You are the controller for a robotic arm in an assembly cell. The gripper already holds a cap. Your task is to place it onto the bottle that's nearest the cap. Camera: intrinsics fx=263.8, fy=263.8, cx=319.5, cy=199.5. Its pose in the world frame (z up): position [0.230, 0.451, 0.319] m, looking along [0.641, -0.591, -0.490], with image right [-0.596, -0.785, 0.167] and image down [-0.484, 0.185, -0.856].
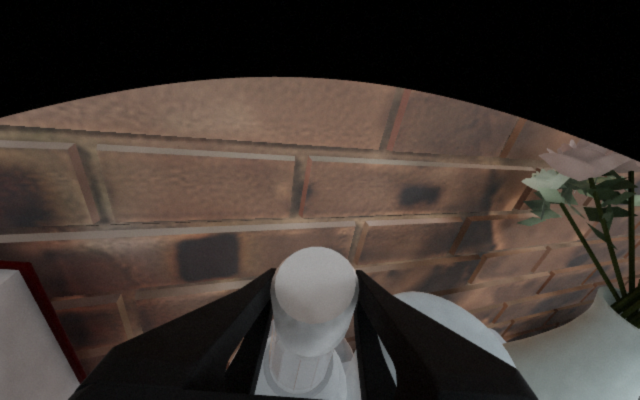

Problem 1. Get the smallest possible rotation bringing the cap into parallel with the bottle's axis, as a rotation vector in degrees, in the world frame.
[13, 7, 0]
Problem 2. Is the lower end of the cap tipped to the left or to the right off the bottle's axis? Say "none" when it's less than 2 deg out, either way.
right
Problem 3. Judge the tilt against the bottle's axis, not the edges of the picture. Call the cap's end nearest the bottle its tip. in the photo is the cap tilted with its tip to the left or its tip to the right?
right
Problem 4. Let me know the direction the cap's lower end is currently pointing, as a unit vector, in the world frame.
[0.13, -0.23, -0.96]
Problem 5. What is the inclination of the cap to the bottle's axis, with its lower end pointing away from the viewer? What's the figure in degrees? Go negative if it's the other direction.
15
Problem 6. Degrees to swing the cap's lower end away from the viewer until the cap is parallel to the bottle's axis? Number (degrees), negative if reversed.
-15
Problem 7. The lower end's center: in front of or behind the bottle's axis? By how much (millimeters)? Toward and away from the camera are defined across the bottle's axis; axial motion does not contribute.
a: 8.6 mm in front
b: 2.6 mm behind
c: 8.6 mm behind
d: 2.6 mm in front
b
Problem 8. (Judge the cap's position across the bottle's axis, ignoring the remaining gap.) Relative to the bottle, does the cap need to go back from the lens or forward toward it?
Forward toward the lens, 2.6 mm.
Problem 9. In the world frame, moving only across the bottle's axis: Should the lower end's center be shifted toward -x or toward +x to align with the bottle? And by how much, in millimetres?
-x, 0.7 mm
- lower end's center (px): (312, 312)
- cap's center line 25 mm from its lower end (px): (314, 286)
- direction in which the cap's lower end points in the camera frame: [-0.06, 0.72, 0.69]
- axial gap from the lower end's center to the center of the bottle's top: 8.1 mm
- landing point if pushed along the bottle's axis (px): (310, 323)
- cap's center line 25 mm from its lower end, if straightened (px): (321, 275)
